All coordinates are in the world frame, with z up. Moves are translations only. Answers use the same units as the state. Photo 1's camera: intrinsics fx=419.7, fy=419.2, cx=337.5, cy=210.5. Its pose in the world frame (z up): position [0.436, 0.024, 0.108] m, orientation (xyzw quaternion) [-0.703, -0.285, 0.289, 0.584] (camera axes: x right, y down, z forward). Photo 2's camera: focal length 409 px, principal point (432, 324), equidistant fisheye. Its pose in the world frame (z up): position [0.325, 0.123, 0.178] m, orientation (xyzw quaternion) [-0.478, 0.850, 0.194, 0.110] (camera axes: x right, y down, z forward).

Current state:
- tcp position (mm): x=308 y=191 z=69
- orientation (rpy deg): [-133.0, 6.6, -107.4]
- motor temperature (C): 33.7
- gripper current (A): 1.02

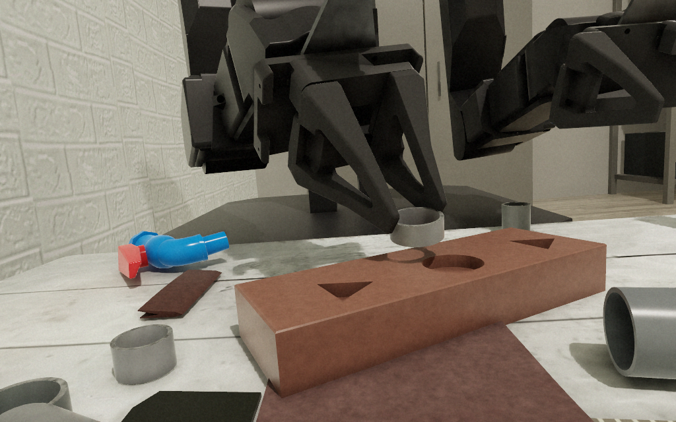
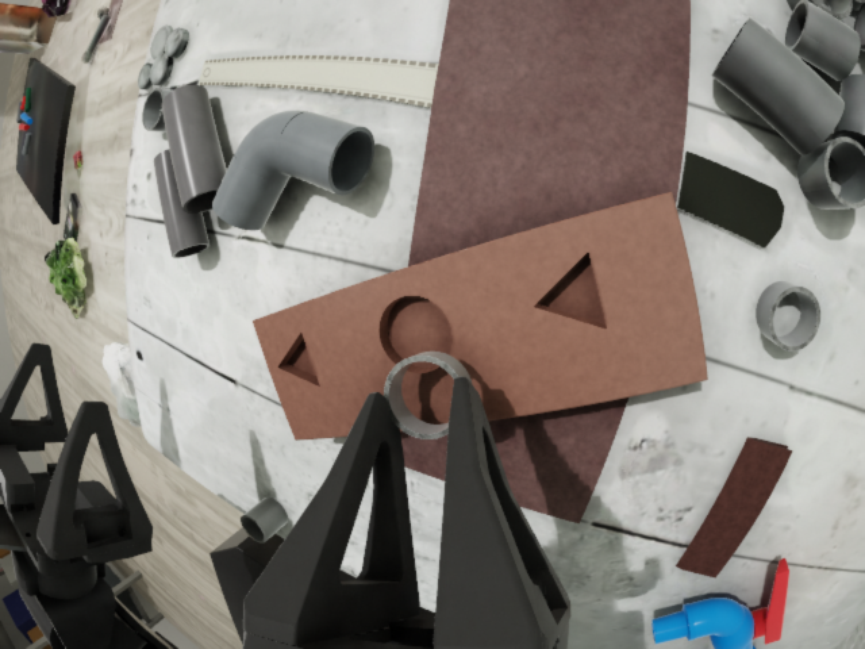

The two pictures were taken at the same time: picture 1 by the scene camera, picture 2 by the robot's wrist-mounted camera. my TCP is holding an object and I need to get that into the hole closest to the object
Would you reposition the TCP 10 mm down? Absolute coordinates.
x=308 y=191 z=59
